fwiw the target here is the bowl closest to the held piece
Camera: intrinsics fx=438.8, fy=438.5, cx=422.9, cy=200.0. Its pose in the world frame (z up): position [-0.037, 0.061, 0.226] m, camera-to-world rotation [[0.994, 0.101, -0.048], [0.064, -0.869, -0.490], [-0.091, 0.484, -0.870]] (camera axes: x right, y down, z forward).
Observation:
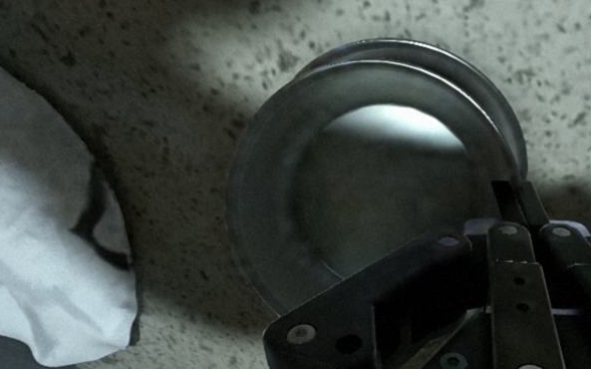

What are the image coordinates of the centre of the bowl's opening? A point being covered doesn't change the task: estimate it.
(393, 176)
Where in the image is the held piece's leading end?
(387, 199)
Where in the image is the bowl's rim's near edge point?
(435, 54)
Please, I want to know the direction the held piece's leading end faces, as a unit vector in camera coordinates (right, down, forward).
[0.07, -0.14, 0.99]
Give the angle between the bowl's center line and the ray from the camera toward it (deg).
27 degrees
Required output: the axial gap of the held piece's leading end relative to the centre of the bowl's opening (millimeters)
24 mm
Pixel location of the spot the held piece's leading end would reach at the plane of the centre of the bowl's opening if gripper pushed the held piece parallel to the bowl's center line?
(395, 176)
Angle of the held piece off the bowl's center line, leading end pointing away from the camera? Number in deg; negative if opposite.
20
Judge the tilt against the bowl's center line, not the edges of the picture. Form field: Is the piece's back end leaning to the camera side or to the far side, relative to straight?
The back end leans 20° to the camera side.
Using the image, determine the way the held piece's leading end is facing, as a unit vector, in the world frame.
[0.00, -0.36, -0.93]
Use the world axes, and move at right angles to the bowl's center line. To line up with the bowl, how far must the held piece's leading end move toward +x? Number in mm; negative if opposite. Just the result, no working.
-1
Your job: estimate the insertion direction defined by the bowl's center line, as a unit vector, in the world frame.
[0.00, 0.00, -1.00]
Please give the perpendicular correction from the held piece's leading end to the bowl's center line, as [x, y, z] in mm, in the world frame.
[-0.7, 0.1, 0.0]
